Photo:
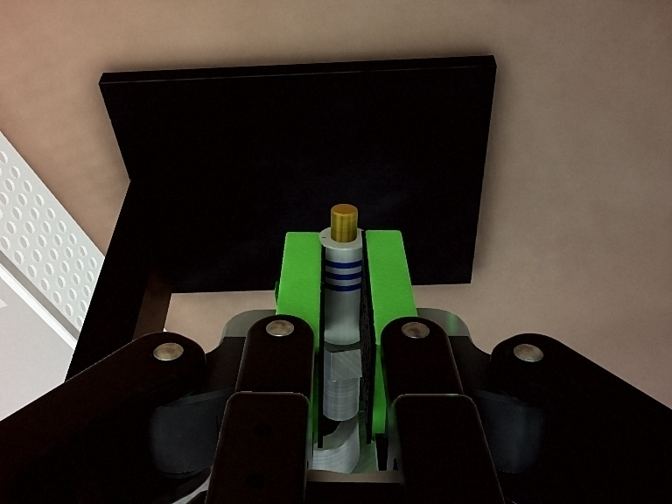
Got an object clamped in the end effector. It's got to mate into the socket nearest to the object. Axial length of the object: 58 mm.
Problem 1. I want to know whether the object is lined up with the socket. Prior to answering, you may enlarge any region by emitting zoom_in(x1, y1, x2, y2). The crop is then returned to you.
zoom_in(260, 230, 460, 430)
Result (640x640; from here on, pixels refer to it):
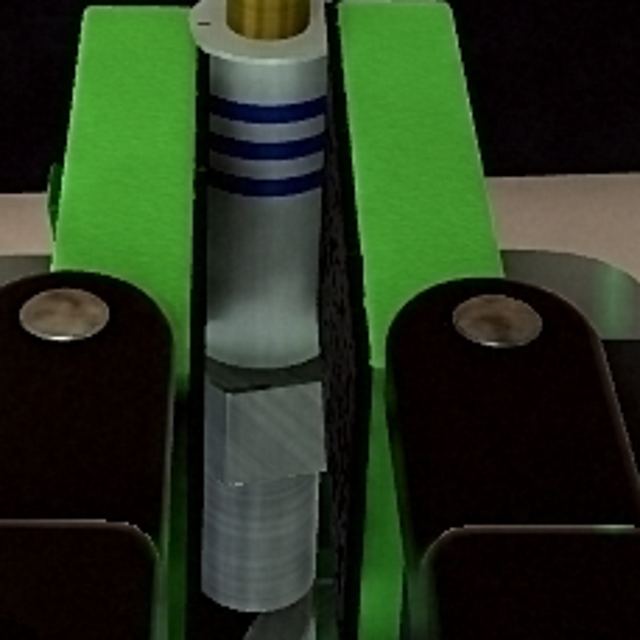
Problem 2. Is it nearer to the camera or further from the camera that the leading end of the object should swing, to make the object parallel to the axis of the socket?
further
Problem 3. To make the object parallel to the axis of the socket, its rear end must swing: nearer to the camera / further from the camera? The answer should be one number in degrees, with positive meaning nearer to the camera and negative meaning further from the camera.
14.3
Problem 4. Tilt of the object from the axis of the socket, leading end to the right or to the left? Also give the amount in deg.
left, 5.1 deg
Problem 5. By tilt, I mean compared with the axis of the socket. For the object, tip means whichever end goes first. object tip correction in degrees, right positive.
5.1
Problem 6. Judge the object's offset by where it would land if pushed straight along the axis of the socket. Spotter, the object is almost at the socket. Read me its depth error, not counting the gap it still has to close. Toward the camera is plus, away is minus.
+0.7 mm
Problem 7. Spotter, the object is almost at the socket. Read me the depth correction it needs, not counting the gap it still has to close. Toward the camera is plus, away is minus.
-0.7 mm
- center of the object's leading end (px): [254, 573]
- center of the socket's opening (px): [193, 603]
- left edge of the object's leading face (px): [193, 575]
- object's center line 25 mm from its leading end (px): [260, 322]
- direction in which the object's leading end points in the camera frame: [-0.02, 0.88, 0.48]
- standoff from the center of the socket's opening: 4.4 mm
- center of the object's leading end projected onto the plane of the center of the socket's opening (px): [256, 604]
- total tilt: 15.2 deg
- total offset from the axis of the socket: 5.3 mm
